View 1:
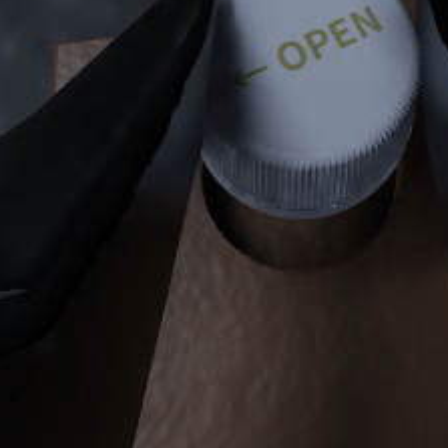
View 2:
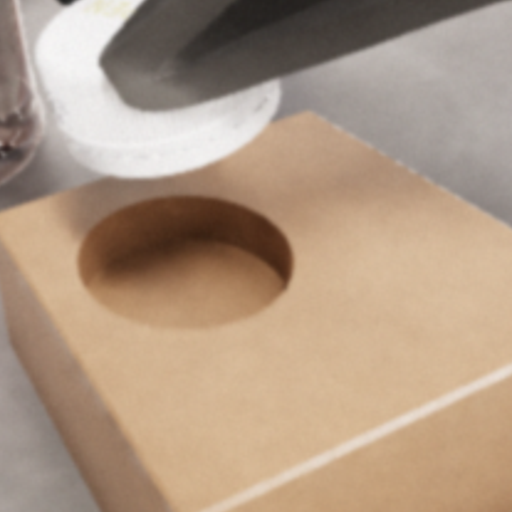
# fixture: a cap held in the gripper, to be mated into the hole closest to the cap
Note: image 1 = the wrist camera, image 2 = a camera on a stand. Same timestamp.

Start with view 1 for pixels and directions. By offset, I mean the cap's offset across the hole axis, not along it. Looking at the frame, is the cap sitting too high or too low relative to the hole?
Too high
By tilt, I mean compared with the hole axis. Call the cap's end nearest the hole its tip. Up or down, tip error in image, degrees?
Down 12°
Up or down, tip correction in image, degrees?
Up 12°
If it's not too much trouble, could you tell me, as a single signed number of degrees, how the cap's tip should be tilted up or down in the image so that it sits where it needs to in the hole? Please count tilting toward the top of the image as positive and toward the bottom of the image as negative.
+12°
